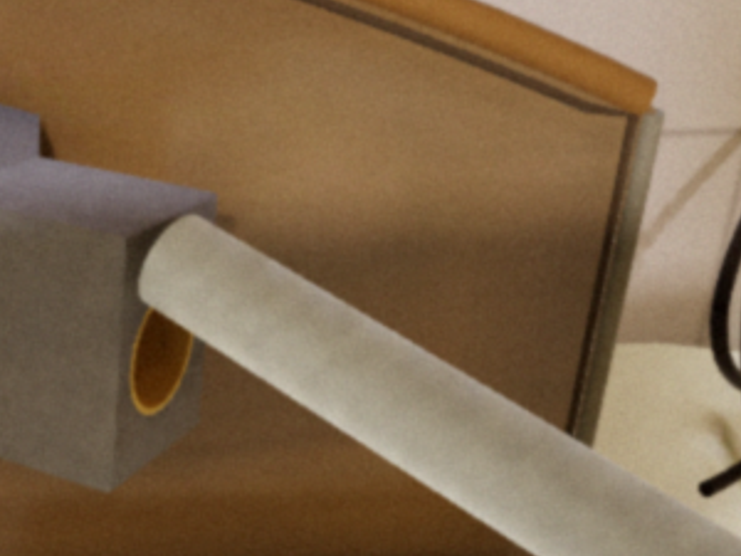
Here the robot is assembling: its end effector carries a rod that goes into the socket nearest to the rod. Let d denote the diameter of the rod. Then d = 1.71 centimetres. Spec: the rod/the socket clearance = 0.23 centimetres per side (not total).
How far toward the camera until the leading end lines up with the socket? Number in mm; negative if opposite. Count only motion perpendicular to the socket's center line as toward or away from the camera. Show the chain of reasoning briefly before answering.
Leading end at (172, 260), socket at (163, 350)
Gap along the axis ≈ 3.8 mm
Pushed straight in, it lands at (152, 255)
Its miss has a component of 33.2 px toward the camera
Scale that way ≈ 2.46 px/mm
Offset = 33.2 / 2.46 = 13.5 mm
=> -13.5
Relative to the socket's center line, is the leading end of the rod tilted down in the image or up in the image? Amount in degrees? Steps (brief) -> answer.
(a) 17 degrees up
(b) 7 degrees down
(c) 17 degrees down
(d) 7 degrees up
Leading end at (172, 260)
50 mm back along its center line: (421, 414)
If it were straight, that would be at (461, 327)
The difference has a component of 94.6 px down in the image
At about 6.59 px/mm, that's 94.6 / 6.59 = 14.4 mm
Its tail end leans asin(14.4 / 50) = 17° that way, so its leading end points up in the image
=> a
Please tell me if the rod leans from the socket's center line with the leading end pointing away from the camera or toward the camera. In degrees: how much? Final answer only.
away, 3 degrees
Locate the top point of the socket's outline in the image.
(178, 291)
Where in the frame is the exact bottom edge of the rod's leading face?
(148, 304)
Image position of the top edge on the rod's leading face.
(197, 215)
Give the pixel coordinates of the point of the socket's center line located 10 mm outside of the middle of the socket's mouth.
(213, 363)
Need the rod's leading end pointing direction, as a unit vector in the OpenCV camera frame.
[-0.74, -0.49, 0.45]
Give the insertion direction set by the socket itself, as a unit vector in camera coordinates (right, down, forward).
[-0.87, -0.23, 0.44]
